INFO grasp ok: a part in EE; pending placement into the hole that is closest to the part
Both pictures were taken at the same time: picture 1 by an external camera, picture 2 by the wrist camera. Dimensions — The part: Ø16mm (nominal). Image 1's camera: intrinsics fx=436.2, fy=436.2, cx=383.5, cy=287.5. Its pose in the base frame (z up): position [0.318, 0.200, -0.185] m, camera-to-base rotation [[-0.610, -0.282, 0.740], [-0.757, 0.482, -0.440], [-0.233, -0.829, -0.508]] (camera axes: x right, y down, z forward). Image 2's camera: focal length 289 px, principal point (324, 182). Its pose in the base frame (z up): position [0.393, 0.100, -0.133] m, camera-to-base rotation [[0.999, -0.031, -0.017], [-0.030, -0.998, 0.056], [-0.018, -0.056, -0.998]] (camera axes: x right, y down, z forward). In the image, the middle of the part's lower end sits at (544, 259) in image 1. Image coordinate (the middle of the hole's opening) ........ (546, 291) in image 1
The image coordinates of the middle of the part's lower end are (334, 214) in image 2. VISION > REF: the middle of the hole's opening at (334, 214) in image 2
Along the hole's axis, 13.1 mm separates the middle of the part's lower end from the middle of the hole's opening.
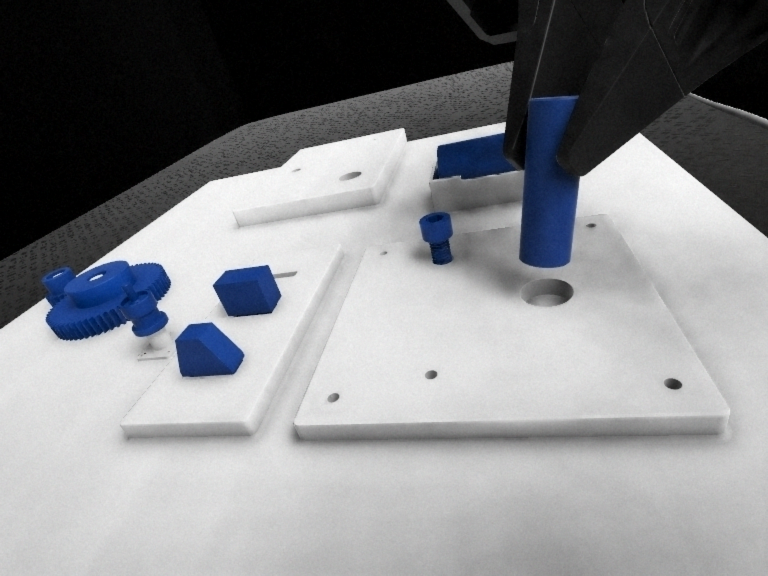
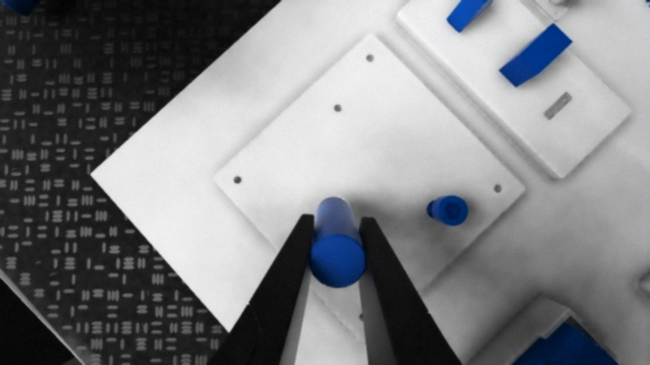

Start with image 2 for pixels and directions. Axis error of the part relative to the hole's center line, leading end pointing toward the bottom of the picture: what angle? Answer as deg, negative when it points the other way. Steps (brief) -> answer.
Leading end at (334, 214)
30 mm back along its center line: (336, 238)
If it were straight, that would be at (335, 219)
The difference has a component of 18.8 px toward the bottom of the picture
At about 2.94 px/mm, that's 18.8 / 2.94 = 6.4 mm
Its rear end leans asin(6.4 / 30) = 12° that way, so its leading end points toward the top of the picture
Answer: -12

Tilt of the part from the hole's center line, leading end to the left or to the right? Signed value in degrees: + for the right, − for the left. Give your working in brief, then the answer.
Leading end at (334, 214)
30 mm back along its center line: (336, 238)
If it were straight, that would be at (335, 219)
The difference has a component of 0.4 px to the right
At about 2.93 px/mm, that's 0.4 / 2.93 = 0.1 mm
Its rear end leans asin(0.1 / 30) = 0° that way
Answer: 0
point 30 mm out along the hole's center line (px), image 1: (541, 212)
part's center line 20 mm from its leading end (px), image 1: (549, 199)
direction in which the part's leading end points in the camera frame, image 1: [0.06, 0.91, 0.40]
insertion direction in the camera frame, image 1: [0.23, 0.83, 0.51]
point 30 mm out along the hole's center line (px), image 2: (335, 218)
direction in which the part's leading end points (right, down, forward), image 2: [0.01, -0.16, 0.99]
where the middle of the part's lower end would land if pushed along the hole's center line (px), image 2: (334, 213)
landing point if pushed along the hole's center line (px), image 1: (545, 292)
